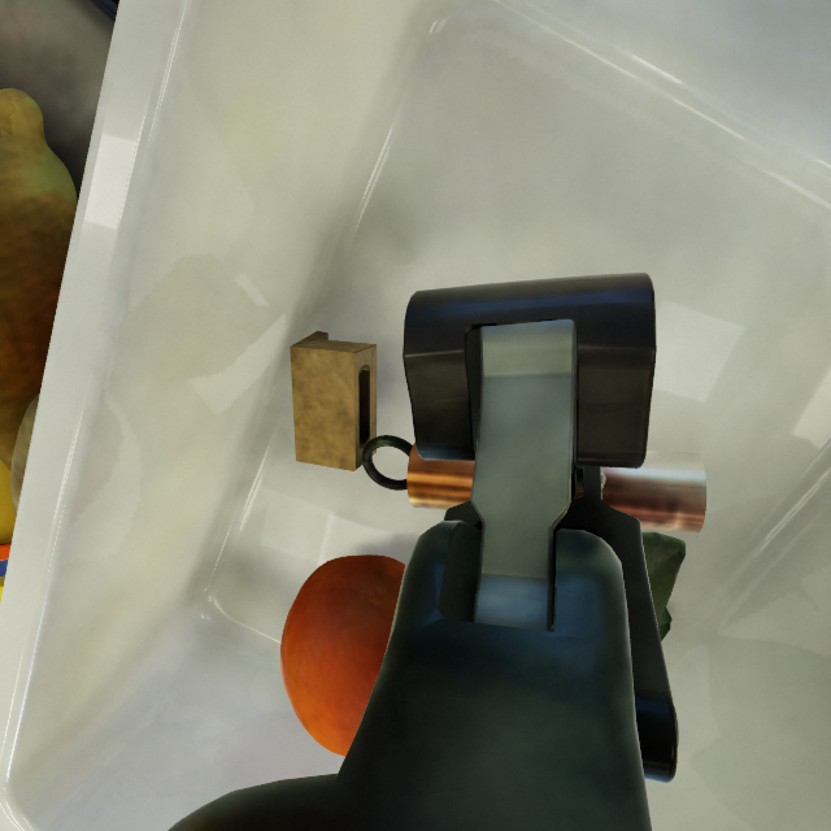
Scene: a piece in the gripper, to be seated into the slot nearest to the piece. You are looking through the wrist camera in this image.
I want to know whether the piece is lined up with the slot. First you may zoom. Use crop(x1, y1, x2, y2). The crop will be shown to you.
crop(240, 290, 550, 600)
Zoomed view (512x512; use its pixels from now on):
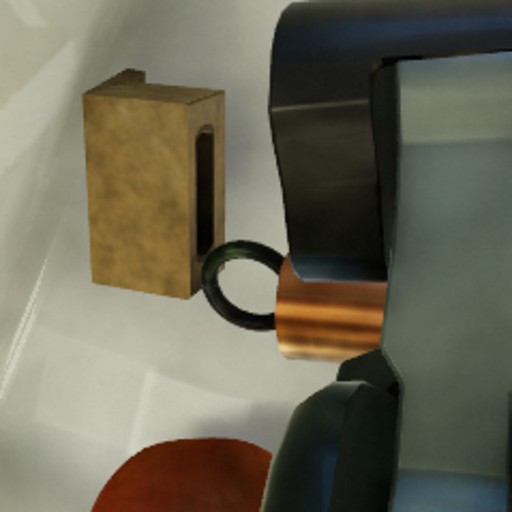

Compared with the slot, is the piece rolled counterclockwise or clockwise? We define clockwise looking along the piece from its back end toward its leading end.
Counterclockwise

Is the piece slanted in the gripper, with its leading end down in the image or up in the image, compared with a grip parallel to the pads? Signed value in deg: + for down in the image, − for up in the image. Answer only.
-1

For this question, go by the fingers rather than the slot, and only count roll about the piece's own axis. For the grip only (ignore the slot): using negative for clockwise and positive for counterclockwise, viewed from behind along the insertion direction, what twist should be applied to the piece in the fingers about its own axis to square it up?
-12°

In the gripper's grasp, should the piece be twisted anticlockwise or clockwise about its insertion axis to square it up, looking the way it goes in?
Clockwise

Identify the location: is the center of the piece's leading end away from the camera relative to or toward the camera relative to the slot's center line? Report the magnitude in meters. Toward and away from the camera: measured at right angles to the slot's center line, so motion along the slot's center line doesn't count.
Away, 0.004 m

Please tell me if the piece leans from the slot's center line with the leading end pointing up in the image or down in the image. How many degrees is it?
Down, 5°

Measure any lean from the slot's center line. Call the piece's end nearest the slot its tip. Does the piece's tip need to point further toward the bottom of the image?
No

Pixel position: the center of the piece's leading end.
(201, 283)

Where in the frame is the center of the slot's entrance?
(205, 194)

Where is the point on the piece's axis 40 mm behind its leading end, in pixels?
(375, 295)

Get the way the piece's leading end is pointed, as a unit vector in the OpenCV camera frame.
[-0.95, -0.03, 0.31]

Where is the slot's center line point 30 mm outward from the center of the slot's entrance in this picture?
(334, 211)

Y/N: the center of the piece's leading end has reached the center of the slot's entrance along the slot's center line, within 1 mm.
Yes

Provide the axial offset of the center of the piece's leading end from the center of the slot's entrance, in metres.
0.001 m

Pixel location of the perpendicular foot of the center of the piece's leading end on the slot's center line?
(208, 194)

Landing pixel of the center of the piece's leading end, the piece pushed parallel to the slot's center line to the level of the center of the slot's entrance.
(197, 283)

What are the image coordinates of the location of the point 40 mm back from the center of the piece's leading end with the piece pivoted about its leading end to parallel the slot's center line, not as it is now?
(374, 313)
